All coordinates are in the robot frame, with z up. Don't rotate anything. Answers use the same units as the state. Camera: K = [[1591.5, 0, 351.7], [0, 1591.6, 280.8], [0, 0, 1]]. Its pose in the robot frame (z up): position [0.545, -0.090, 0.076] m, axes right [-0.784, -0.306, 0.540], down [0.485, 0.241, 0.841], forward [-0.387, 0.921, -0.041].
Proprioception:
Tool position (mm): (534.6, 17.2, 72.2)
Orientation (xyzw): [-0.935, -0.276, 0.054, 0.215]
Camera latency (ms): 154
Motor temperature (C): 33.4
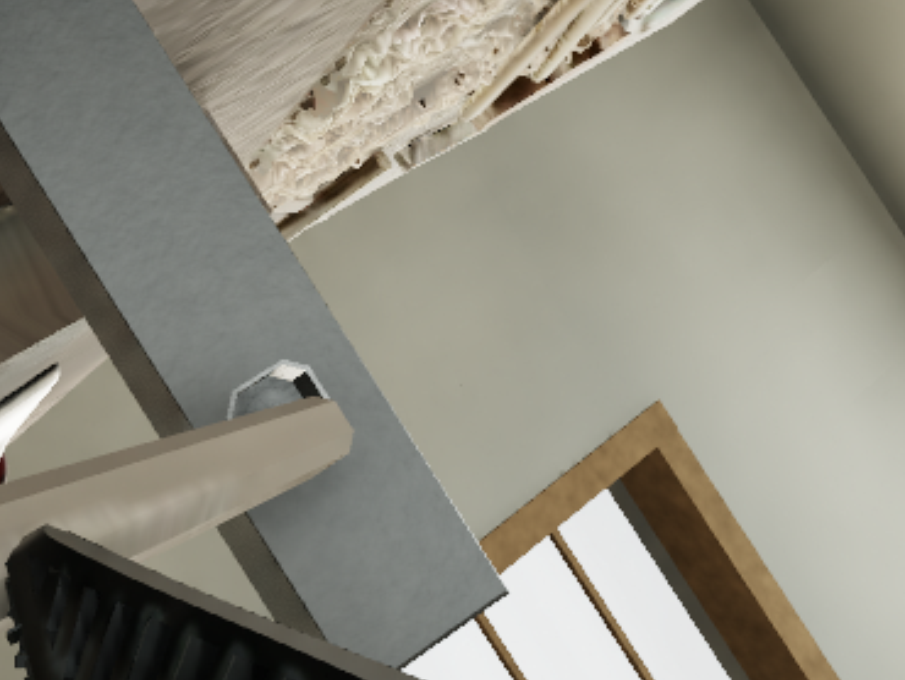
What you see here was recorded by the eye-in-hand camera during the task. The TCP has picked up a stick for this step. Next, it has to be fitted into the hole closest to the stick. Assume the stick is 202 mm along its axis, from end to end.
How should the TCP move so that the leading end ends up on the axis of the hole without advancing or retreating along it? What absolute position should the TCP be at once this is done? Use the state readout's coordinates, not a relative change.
(533.4, 17.1, 67.3)
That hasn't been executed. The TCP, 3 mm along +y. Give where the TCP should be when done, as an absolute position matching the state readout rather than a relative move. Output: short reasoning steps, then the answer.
Now at (534.6, 17.2, 72.2)
Move by (0.0, 3.0, 0.0)
x: 534.6 + 0.0 = 534.6
y: 17.2 + 3.0 = 20.2
z: 72.2 + 0.0 = 72.2
Final answer: (534.6, 20.2, 72.2)
